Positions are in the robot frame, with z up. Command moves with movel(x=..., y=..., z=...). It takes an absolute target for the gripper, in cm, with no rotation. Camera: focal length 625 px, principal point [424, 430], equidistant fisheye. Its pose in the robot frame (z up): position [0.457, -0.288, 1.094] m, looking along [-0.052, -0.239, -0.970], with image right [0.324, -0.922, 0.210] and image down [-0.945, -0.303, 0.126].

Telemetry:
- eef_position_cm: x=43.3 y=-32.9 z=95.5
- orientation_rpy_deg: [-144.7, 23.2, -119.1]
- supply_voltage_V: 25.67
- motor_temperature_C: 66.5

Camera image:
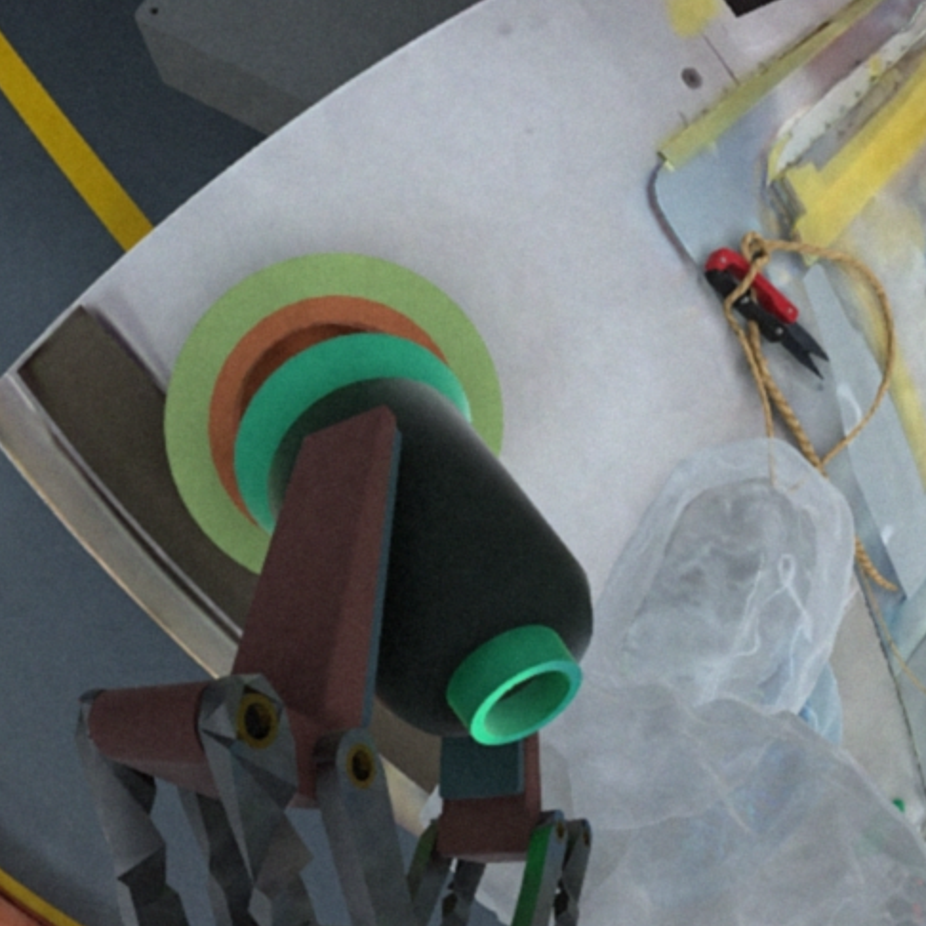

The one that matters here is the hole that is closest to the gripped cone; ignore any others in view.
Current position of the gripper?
x=43.3 y=-32.9 z=95.5
